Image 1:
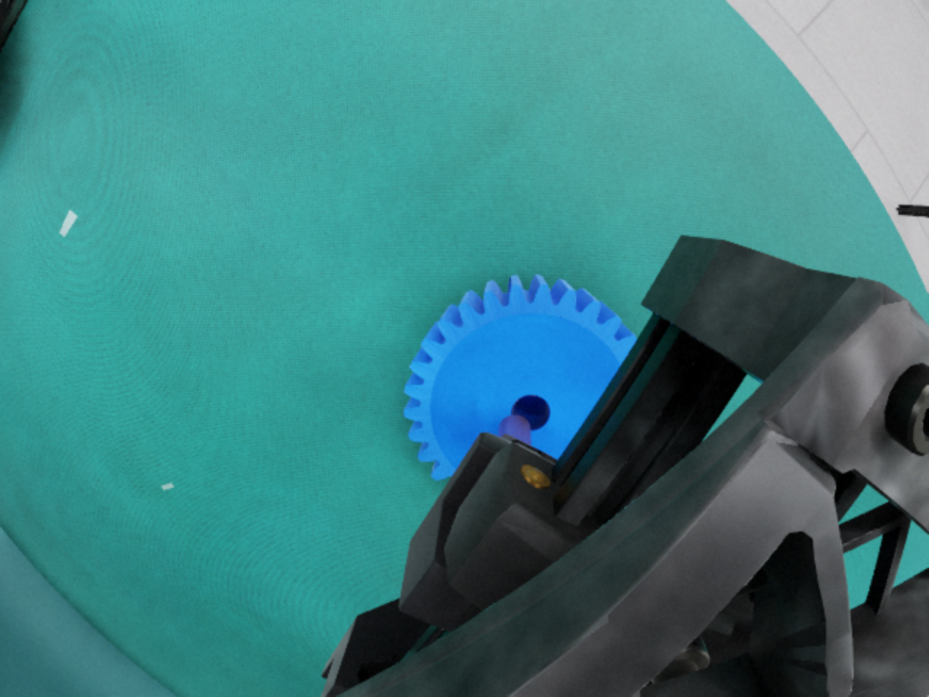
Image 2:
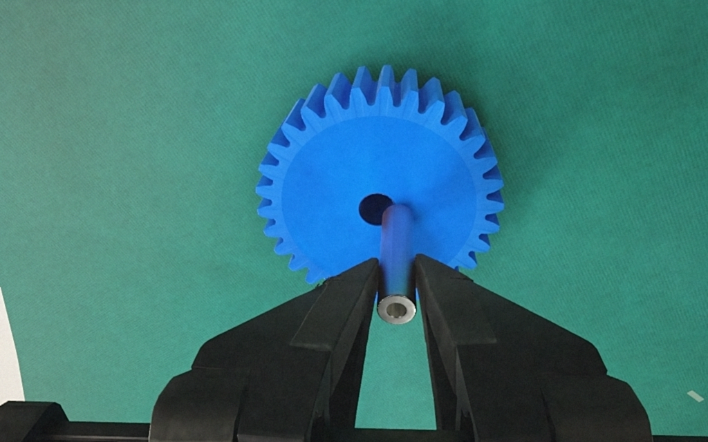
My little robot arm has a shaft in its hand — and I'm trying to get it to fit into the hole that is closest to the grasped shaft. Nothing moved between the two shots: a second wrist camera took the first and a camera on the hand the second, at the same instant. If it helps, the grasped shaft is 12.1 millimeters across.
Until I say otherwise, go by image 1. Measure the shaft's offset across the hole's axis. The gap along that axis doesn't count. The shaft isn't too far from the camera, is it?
Yes, it is.
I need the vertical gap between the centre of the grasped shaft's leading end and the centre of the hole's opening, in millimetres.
2 mm
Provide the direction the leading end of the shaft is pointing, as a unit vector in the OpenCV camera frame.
[0.11, -0.25, 0.96]
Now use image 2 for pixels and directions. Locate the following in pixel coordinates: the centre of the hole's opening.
(377, 209)
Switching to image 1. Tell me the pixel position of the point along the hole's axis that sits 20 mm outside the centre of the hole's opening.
(533, 435)
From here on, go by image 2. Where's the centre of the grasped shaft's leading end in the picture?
(397, 217)
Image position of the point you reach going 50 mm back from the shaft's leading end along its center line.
(396, 303)
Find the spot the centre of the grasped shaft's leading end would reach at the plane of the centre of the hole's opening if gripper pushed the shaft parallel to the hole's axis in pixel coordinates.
(397, 214)
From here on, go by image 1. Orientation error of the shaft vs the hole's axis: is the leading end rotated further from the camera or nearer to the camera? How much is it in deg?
Further, 1 degree
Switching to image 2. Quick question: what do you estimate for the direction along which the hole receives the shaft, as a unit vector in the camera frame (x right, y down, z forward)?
[0.09, -0.51, 0.85]
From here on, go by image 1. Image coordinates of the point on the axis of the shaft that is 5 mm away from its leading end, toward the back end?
(514, 434)
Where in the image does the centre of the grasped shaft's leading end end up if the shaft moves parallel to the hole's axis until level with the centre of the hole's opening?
(514, 427)
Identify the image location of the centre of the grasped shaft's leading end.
(514, 428)
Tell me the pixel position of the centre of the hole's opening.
(530, 413)
